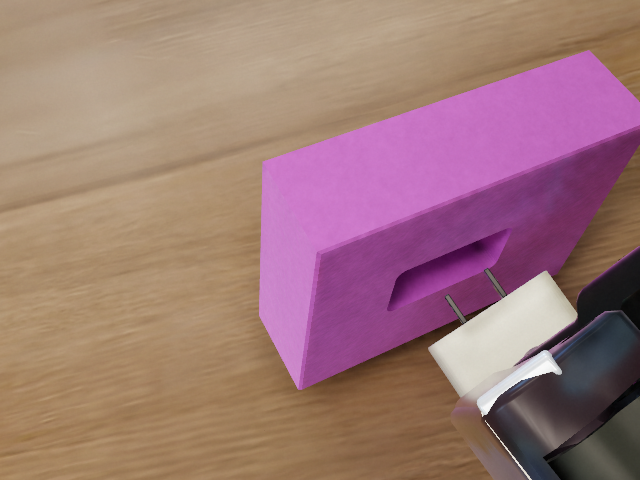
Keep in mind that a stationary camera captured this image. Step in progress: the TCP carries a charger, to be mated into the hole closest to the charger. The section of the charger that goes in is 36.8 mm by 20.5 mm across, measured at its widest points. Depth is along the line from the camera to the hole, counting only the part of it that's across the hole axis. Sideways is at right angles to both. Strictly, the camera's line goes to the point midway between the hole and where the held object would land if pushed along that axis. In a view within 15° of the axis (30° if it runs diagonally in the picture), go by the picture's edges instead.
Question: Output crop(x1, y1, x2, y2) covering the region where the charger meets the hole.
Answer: crop(340, 130, 610, 400)
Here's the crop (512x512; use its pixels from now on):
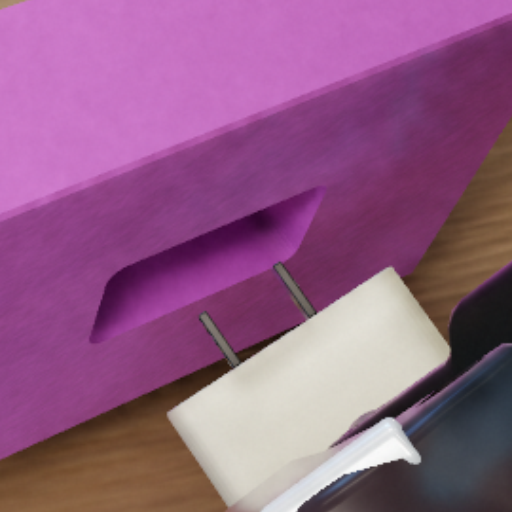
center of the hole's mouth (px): [207, 265]
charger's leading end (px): [238, 289]
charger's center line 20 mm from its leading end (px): [320, 407]
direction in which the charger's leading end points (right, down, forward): [-0.54, -0.82, 0.21]
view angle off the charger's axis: 87°
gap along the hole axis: 6.8 mm
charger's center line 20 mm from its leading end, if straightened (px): [318, 403]
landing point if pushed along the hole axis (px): [212, 252]

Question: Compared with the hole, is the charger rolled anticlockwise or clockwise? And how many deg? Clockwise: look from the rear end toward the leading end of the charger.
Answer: anticlockwise, 26°

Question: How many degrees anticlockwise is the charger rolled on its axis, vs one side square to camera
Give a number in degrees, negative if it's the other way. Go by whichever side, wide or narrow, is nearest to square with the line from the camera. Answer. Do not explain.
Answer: -3

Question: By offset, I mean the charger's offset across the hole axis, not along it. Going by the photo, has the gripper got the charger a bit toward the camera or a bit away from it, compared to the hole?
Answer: A bit toward the camera, 3.1 mm.

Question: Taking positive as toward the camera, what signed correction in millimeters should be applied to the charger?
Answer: -3.1 mm

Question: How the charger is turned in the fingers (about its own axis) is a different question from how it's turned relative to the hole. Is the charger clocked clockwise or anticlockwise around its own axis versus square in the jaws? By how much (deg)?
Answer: anticlockwise, 30°

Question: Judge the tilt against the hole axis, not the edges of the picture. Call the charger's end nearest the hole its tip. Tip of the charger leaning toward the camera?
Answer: Yes

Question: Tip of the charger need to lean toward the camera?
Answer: No
